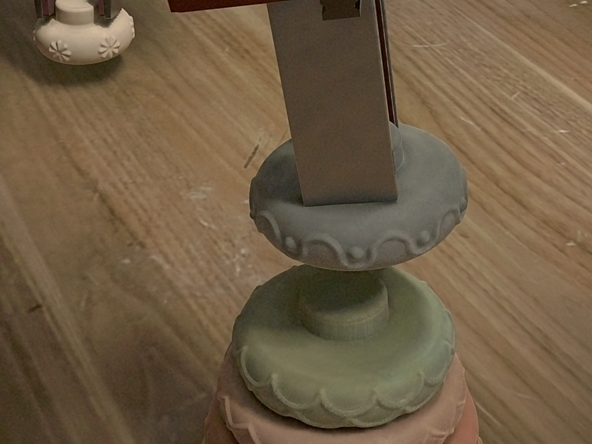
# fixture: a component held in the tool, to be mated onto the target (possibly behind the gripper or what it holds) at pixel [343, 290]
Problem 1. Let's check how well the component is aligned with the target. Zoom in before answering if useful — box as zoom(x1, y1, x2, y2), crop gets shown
zoom(280, 140, 570, 430)
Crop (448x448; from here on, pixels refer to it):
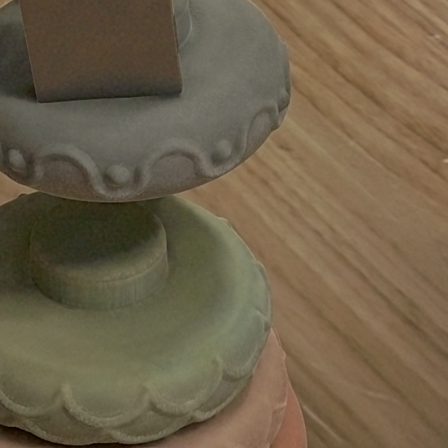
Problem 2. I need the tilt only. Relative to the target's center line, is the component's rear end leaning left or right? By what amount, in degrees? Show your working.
Leading end at (124, 118)
10 mm back along its center line: (120, 72)
If it were straight, that would be at (124, 72)
The difference has a component of 3.8 px left
At about 5.52 px/mm, that's 3.8 / 5.52 = 0.7 mm
Its rear end leans asin(0.7 / 10) = 4° that way, so its leading end points right
Answer: left, 4°
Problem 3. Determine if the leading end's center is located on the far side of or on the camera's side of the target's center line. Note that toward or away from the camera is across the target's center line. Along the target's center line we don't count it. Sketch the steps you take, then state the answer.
Leading end at (124, 118), target at (98, 231)
Gap along the axis ≈ 22.6 mm
Pushed straight on, it lands at (124, 215)
Its miss has a component of 16.1 px away from the camera
Scale that way ≈ 3.23 px/mm
Offset = 16.1 / 3.23 = 5.0 mm
Answer: far side
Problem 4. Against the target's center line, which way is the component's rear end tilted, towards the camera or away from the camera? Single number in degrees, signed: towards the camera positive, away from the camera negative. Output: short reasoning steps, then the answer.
Leading end at (124, 118)
10 mm back along its center line: (120, 72)
If it were straight, that would be at (124, 72)
The difference has a component of 0.2 px away from the camera
At about 3.02 px/mm, that's 0.2 / 3.02 = 0.1 mm
Its rear end leans asin(0.1 / 10) = 1° that way, so its leading end points towards the camera
Answer: -1
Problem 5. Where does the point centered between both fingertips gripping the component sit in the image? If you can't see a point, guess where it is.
(113, 32)
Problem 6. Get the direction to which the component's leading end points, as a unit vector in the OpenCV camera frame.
[0.10, 0.82, 0.56]
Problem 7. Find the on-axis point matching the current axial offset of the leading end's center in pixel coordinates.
(97, 133)
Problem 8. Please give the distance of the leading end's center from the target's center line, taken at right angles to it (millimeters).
7.0 mm
